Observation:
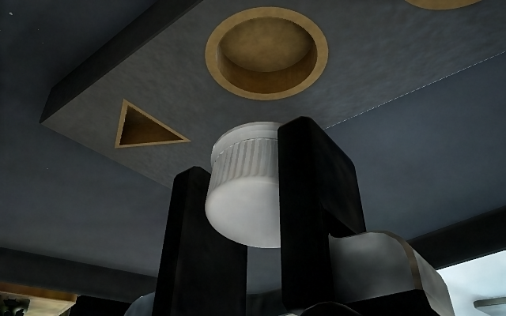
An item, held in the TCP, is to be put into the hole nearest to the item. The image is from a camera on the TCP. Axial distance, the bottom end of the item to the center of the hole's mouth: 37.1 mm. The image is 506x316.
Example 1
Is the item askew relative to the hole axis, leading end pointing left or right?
right
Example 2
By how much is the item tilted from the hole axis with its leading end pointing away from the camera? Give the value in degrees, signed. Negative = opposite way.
10
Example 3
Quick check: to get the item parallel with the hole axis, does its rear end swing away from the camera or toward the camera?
away
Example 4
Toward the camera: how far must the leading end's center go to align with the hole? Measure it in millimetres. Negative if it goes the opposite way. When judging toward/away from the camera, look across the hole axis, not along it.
-1.6
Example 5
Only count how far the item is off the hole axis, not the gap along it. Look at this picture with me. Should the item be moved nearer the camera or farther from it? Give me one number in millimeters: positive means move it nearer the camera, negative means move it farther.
-1.6 mm
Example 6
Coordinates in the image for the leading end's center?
(267, 162)
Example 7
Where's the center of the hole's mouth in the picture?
(266, 59)
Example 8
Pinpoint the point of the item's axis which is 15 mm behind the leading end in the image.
(263, 213)
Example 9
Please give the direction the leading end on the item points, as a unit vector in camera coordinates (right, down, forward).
[0.09, -0.73, 0.68]
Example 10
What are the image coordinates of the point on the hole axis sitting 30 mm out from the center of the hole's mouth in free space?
(268, 142)
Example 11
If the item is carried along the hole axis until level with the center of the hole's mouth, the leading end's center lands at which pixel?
(265, 55)
